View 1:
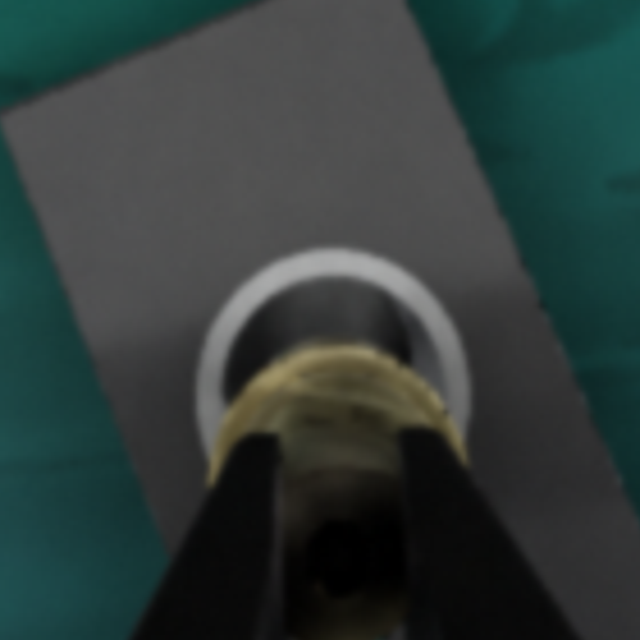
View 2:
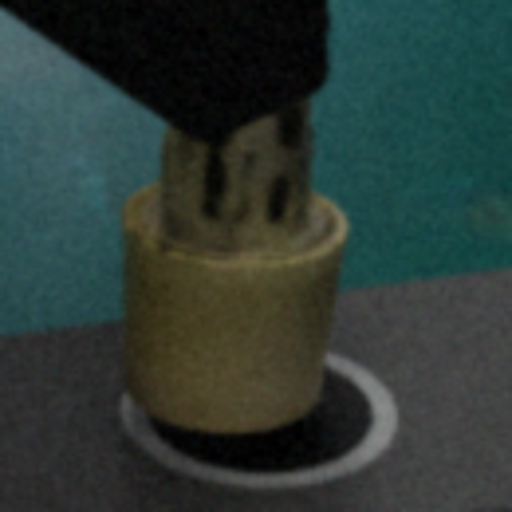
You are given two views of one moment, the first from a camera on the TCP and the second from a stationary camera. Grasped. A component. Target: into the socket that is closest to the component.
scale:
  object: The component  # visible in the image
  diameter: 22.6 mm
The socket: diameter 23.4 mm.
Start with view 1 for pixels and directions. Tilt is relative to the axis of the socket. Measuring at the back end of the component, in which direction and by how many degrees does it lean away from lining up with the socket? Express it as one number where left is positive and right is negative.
+5°
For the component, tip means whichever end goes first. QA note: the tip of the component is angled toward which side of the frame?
Right
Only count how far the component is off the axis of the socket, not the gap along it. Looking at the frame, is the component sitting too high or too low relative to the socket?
Too low
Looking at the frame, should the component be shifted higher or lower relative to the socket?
Higher
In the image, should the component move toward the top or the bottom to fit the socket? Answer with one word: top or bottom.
top
